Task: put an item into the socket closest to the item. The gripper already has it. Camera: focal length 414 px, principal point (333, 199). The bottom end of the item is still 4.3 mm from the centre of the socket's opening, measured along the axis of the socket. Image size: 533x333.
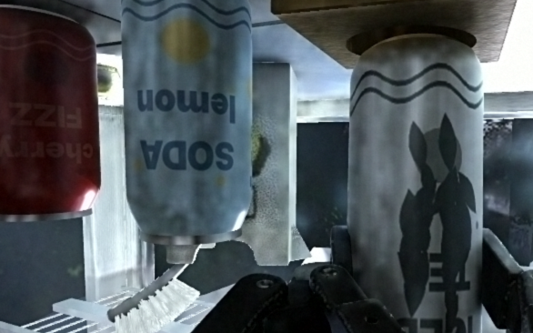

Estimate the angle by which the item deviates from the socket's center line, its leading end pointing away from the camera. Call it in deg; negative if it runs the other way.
8

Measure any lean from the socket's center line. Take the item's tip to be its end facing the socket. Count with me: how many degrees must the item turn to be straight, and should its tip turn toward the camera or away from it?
8 degrees, toward the camera.

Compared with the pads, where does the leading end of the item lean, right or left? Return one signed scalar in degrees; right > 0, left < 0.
0

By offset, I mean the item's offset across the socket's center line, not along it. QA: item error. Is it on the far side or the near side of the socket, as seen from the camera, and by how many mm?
Near side, 3.6 mm

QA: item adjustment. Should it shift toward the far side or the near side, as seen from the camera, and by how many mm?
Far side, 3.6 mm

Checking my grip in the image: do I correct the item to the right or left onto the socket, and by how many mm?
Left, 2.6 mm

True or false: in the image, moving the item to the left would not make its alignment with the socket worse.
True

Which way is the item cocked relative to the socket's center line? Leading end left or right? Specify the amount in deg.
1° left
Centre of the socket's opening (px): (409, 45)
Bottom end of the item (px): (415, 54)
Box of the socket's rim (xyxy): [344, 25, 476, 60]
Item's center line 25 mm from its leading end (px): (414, 116)
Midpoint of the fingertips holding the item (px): (407, 247)
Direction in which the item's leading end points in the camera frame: [0.02, -1.00, 0.04]
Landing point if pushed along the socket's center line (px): (415, 42)
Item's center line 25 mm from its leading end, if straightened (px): (412, 118)
